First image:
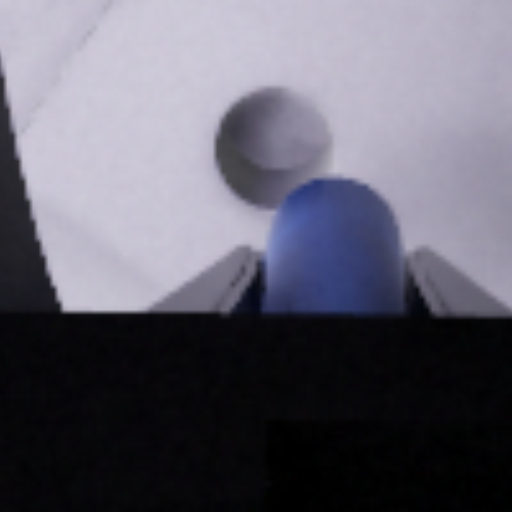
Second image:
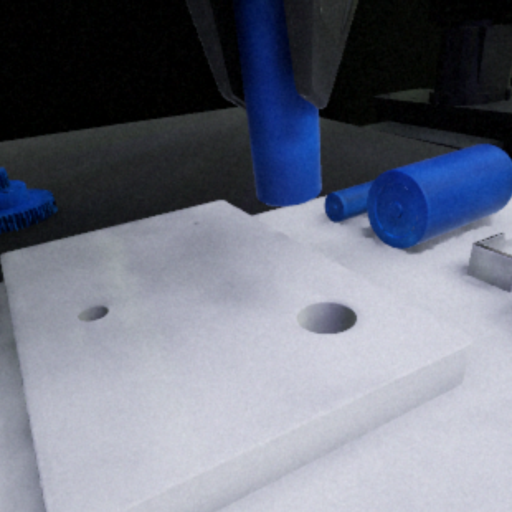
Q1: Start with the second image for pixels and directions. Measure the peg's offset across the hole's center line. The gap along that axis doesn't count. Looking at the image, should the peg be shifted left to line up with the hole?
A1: No
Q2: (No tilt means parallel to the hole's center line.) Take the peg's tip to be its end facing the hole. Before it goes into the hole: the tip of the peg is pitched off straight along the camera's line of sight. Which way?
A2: Away from the lens
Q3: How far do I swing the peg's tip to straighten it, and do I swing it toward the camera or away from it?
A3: 5°, toward the camera
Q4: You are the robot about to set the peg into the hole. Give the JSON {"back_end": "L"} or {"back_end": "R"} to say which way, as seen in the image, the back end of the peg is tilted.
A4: {"back_end": "L"}
